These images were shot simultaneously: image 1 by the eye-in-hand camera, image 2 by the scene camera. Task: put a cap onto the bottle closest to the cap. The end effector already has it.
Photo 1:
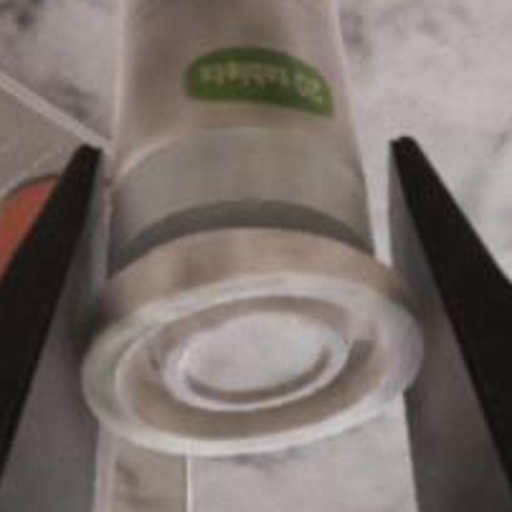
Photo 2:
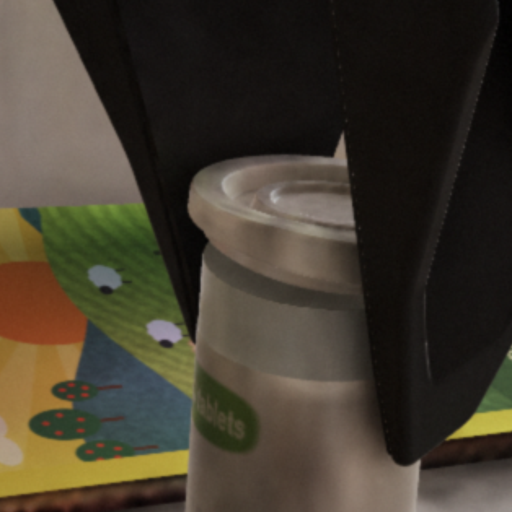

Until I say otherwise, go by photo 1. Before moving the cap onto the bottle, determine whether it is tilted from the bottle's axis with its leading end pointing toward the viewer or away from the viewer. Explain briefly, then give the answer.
If it were straight, the cap would be seen about 55° from end-on
It's seen about 57° from end-on
Its tail end leans 57 - 55 = 2° away from the viewer, so its leading end points toward the viewer
Answer: toward
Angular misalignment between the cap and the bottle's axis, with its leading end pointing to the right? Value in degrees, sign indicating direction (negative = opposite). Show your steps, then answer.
Leading end at [249, 311]
10 mm back along its center line: [251, 405]
If it were straight, that would be at [254, 403]
The difference has a component of 2.8 px to the left
At about 10.46 px/mm, that's 2.8 / 10.46 = 0.3 mm
Its tail end leans asin(0.3 / 10) = 2° that way, so its leading end points to the right
Answer: +2
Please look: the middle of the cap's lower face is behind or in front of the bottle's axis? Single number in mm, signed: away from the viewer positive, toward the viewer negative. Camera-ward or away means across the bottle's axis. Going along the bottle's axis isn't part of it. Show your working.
Photo 1: leading end at [249, 311], bottle at [242, 290]
Photo 2: leading end at [331, 247], bottle at [320, 260]
Let g be the gap along the axis, d the offset away from photo 1's camera, and s the offset to the right in photo 1
s ≈ 0.6 mm
In photo 1 it looks 2.1 mm out along the axis: 0.81 g + 0.59 d = 2.1
In photo 2 it looks 1.1 mm across the axis (right is positive): 0.7 d - 0.71 s = 1.1
Solving: g = 1.0 mm, d = 2.2 mm
Answer: +2.2
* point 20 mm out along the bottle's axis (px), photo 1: [252, 484]
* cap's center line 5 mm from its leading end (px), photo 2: [336, 208]
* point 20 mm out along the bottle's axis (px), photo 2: [334, 102]
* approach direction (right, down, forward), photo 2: [-0.09, 0.94, 0.34]
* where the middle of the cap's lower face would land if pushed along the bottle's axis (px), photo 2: [330, 255]
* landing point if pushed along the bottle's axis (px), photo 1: [249, 303]
